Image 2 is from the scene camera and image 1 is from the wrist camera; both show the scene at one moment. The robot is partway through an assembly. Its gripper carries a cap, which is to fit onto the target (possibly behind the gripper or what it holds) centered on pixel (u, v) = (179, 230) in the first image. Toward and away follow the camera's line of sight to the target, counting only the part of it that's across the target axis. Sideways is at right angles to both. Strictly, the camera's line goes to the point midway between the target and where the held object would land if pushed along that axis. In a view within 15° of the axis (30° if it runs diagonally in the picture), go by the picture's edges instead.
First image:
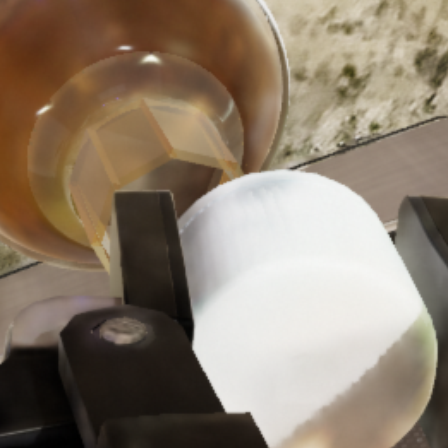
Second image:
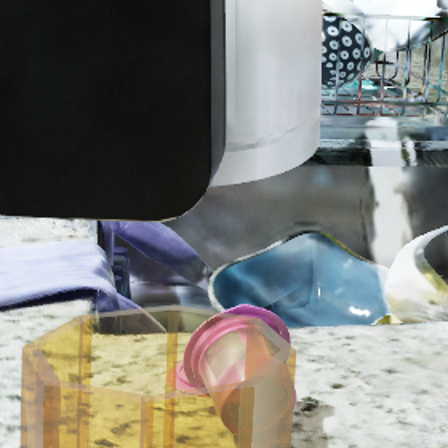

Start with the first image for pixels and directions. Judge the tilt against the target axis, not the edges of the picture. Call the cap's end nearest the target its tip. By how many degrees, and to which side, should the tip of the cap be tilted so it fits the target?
9° to the left
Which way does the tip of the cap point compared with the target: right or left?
Right
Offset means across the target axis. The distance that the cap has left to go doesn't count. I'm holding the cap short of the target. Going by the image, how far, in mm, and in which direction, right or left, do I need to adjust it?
7.9 mm, left
